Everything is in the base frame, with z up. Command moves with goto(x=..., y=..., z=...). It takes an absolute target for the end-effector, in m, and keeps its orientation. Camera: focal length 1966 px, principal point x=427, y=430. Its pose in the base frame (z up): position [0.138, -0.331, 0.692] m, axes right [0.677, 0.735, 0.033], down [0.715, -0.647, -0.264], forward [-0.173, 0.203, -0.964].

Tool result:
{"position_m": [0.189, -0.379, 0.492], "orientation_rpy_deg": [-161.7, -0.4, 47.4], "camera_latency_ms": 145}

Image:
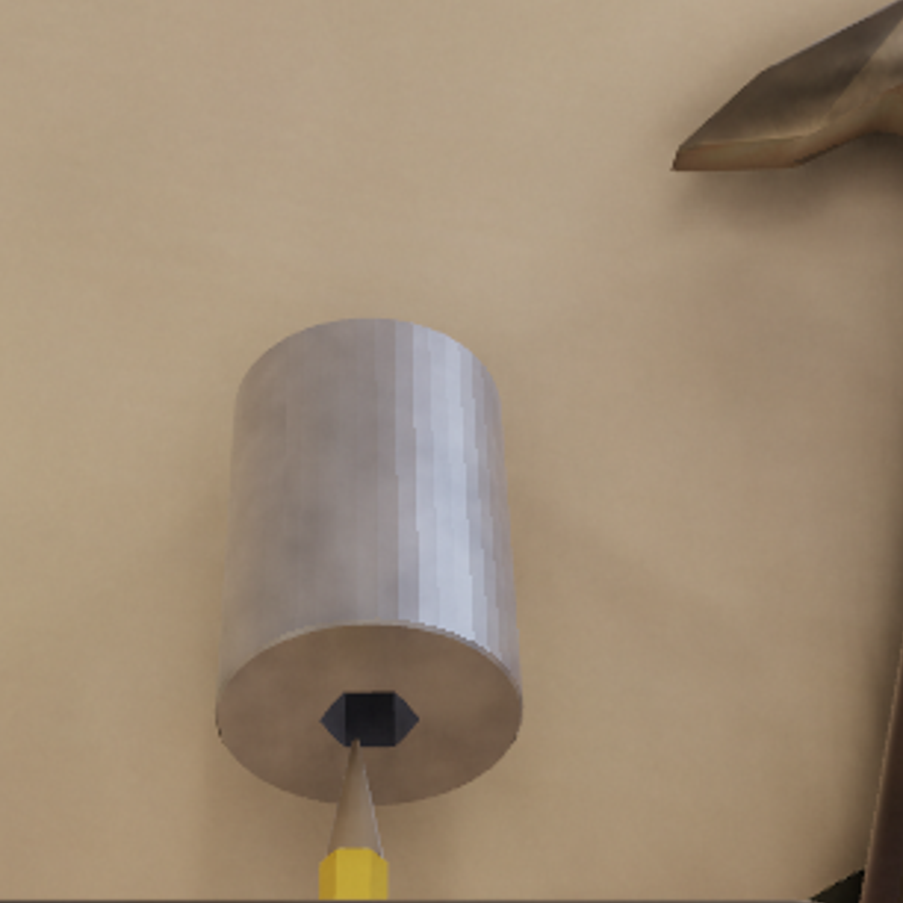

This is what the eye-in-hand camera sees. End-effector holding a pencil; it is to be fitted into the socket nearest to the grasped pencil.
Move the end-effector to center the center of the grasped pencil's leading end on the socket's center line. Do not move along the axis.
goto(x=0.190, y=-0.378, z=0.492)
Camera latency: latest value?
145 ms
